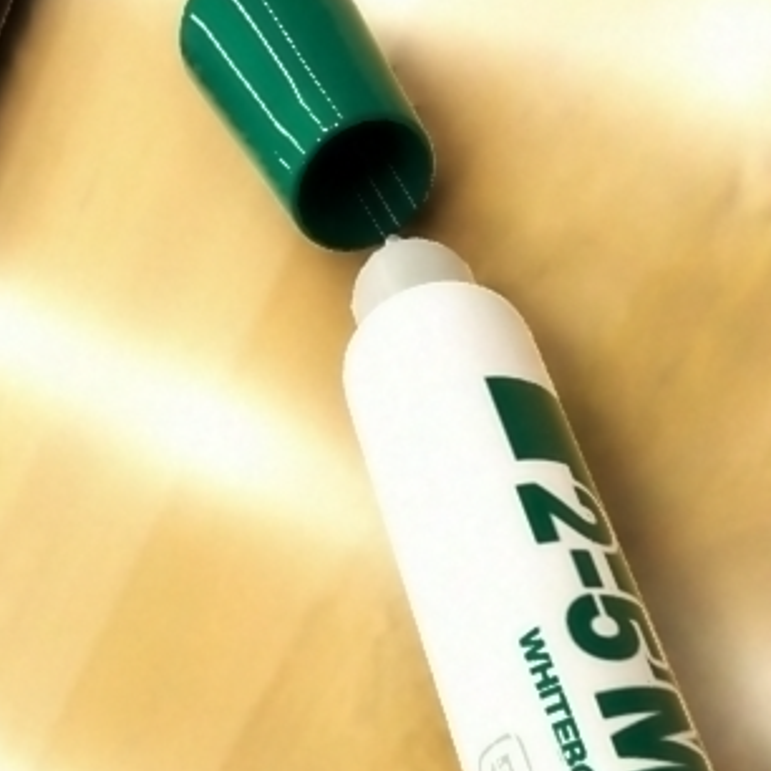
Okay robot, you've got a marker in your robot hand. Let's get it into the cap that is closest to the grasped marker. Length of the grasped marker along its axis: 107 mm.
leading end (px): (392, 238)
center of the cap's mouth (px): (365, 187)
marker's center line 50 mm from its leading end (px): (552, 677)
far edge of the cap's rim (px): (393, 232)
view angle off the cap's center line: 47°
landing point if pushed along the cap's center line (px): (373, 209)
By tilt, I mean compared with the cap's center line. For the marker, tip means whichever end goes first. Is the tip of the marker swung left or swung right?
It's swung right.
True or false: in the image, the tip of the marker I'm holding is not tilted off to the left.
True
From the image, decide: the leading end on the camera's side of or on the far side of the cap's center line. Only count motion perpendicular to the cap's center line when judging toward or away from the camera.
far side
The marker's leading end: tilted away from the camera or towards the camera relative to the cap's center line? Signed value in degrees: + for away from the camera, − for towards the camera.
9
